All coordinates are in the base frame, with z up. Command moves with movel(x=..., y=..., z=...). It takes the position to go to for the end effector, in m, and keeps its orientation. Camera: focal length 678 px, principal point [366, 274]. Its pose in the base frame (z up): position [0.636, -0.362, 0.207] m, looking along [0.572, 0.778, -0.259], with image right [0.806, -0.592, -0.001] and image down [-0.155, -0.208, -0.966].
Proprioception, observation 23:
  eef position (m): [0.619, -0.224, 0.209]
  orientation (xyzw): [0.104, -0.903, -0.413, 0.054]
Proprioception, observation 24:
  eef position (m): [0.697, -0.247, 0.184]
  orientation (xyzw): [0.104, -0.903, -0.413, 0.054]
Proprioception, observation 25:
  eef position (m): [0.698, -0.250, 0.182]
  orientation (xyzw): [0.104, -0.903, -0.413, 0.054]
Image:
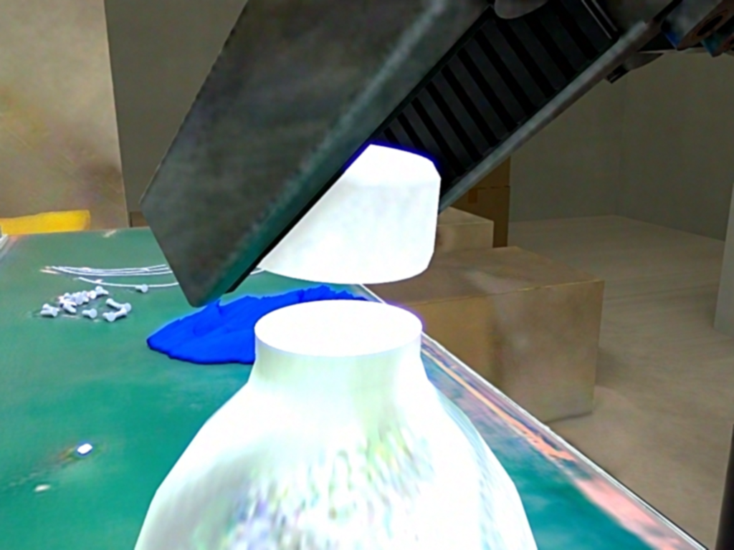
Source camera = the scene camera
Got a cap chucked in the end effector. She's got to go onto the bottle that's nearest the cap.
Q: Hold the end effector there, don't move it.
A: movel(x=0.698, y=-0.250, z=0.182)

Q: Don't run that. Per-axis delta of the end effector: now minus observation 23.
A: [0.079, -0.026, -0.027]

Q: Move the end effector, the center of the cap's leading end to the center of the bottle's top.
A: movel(x=0.698, y=-0.252, z=0.168)
